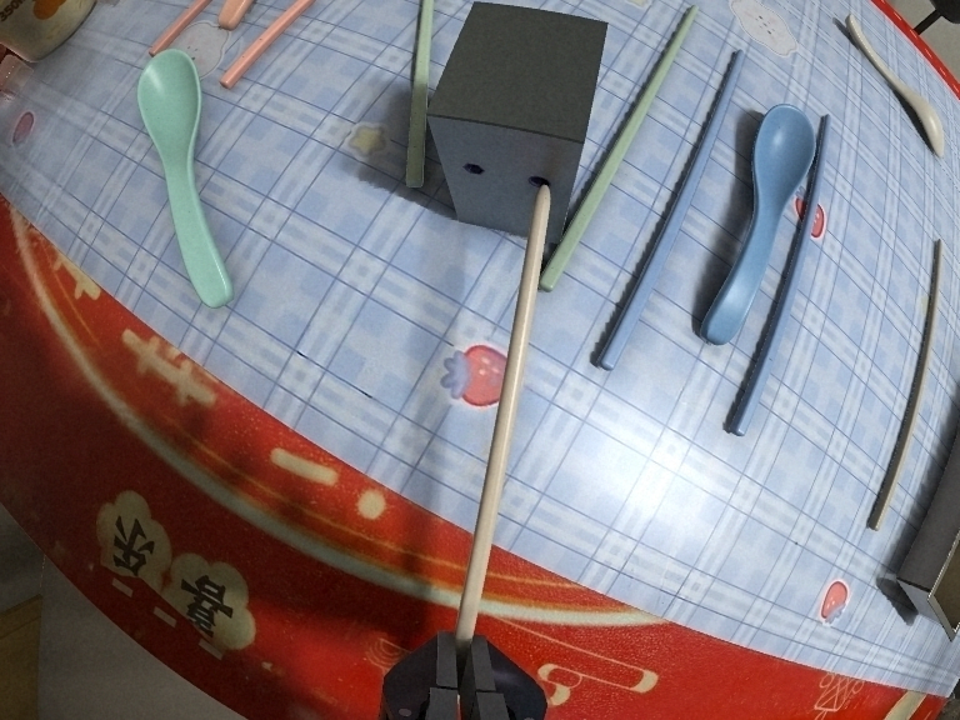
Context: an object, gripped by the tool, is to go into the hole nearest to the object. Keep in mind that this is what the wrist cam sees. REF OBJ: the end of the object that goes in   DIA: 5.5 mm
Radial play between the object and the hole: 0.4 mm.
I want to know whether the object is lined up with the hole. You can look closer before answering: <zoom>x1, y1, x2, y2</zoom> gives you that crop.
<zoom>500, 170, 630, 300</zoom>
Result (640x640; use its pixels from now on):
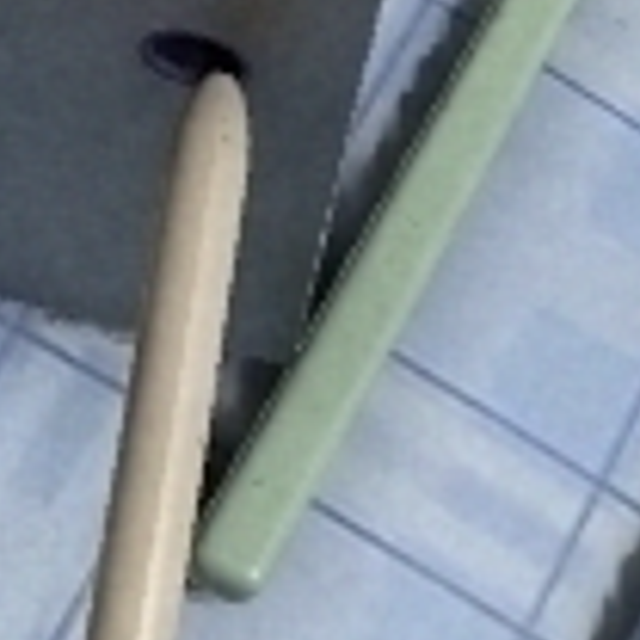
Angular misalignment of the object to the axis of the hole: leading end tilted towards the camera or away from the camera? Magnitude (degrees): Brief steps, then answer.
If it were straight, the object would be seen about 62° from end-on
It's seen about 69° from end-on
Its back end leans 69 - 62 = 7° away from the camera, so its leading end points towards the camera
So: towards, 7°
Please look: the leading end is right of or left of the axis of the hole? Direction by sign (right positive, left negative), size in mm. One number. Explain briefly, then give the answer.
Leading end at (220, 72), hole at (196, 60)
Gap along the axis ≈ 0.3 mm
Pushed straight in, it lands at (221, 69)
Its miss has a component of 27.0 px right
Scale that way ≈ 15.53 px/mm
Offset = 27.0 / 15.53 = 1.7 mm
So: +1.7
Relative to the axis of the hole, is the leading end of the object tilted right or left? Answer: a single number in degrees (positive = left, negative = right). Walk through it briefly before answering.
Leading end at (220, 72)
20 mm back along its center line: (175, 364)
If it were straight, that would be at (152, 347)
The difference has a component of 26.8 px right
At about 16.08 px/mm, that's 26.8 / 16.08 = 1.7 mm
Its back end leans asin(1.7 / 20) = 5° that way, so its leading end points left
So: +5
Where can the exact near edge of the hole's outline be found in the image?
(201, 38)
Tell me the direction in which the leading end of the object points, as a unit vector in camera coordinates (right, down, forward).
[0.17, -0.98, -0.04]
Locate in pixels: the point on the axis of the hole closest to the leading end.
(195, 64)
